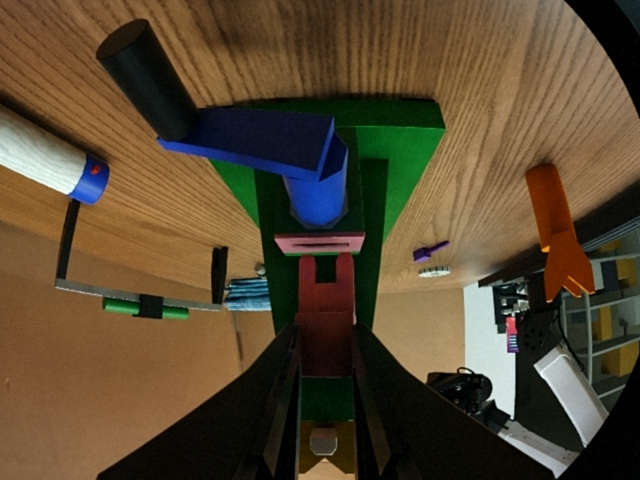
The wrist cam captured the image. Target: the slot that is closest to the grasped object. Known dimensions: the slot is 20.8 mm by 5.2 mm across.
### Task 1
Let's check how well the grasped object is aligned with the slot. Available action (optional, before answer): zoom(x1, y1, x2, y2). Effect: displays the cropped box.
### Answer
zoom(210, 210, 400, 400)
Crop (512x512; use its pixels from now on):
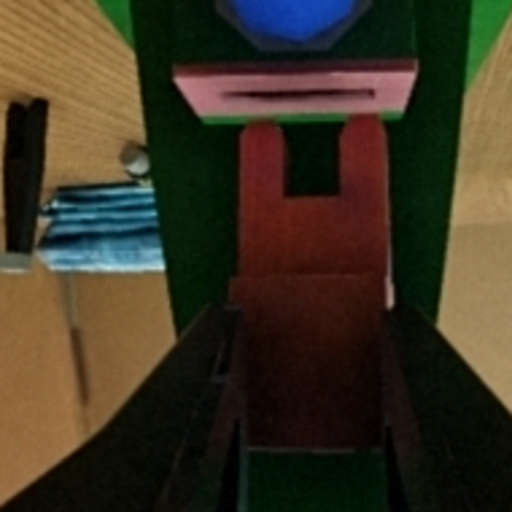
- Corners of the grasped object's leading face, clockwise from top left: (243, 118), (381, 110), (383, 118), (249, 126)
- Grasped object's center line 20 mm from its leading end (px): (314, 260)

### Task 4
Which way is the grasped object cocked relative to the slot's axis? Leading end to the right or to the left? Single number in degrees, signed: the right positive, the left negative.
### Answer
0.5

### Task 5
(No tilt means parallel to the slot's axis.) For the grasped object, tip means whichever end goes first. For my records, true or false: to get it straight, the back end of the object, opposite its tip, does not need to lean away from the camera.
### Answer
False

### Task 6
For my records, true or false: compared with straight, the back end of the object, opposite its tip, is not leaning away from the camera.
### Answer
True

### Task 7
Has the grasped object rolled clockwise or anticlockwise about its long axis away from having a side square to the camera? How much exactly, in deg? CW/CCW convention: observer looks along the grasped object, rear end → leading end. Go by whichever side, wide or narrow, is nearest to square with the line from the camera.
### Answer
8.5° anticlockwise
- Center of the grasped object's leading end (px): (313, 118)
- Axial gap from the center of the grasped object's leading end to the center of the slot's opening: 3 mm
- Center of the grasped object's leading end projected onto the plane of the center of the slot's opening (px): (313, 96)

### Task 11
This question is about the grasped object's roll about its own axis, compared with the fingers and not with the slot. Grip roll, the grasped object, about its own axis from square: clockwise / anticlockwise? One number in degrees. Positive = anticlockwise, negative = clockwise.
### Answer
8.8

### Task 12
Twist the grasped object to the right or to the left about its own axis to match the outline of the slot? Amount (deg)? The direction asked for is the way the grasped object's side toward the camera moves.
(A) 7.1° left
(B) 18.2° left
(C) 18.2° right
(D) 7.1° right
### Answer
D

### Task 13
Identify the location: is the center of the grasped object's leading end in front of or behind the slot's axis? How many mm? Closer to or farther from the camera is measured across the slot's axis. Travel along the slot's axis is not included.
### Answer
0 mm
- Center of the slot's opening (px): (297, 96)
